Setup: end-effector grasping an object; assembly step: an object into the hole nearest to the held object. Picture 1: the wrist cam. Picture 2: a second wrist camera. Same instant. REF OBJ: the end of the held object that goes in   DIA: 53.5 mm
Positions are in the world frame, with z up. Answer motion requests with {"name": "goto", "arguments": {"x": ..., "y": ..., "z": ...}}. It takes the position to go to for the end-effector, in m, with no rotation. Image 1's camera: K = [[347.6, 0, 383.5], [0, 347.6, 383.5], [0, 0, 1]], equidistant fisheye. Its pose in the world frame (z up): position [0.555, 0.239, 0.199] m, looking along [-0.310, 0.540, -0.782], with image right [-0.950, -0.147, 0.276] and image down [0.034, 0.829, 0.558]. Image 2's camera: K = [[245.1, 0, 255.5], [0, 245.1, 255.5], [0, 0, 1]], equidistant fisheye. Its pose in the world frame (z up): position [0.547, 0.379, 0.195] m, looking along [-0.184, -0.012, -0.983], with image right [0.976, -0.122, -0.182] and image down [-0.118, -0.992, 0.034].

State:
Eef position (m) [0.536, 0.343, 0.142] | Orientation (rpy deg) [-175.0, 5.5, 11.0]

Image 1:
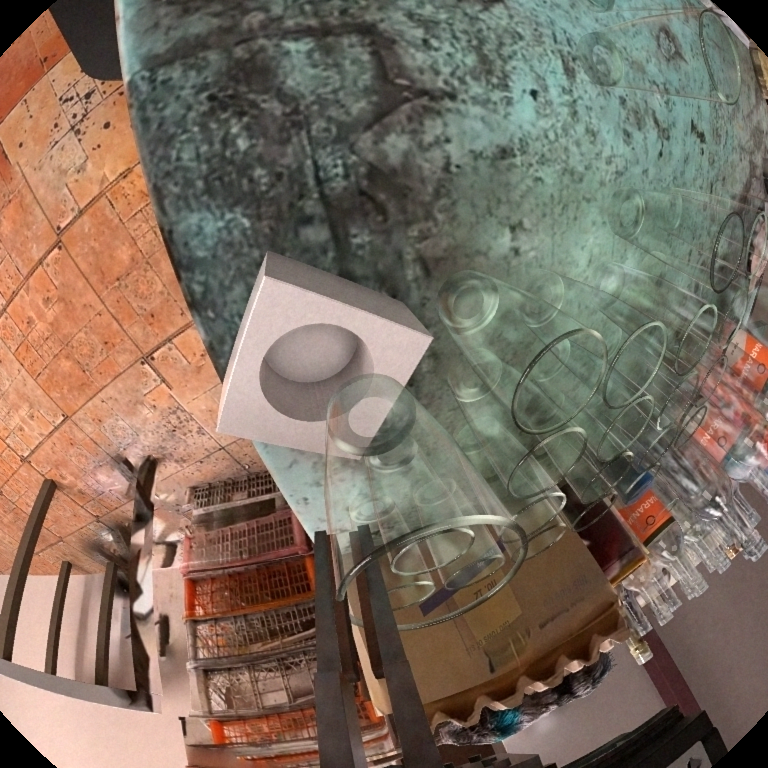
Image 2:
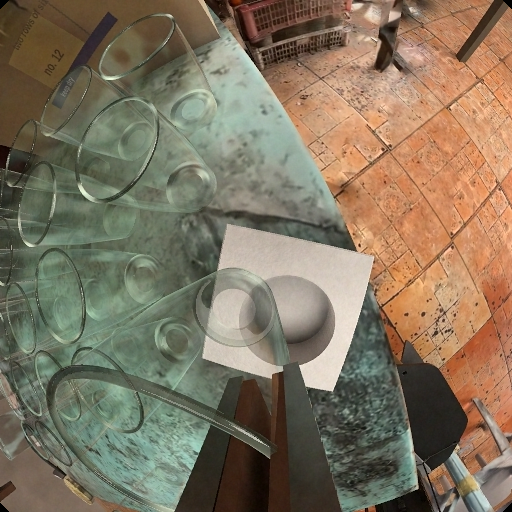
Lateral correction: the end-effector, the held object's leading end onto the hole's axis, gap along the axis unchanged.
{"name": "goto", "arguments": {"x": 0.563, "y": 0.327, "z": 0.142}}

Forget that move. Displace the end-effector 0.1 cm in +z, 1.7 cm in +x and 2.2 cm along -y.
{"name": "goto", "arguments": {"x": 0.553, "y": 0.321, "z": 0.143}}
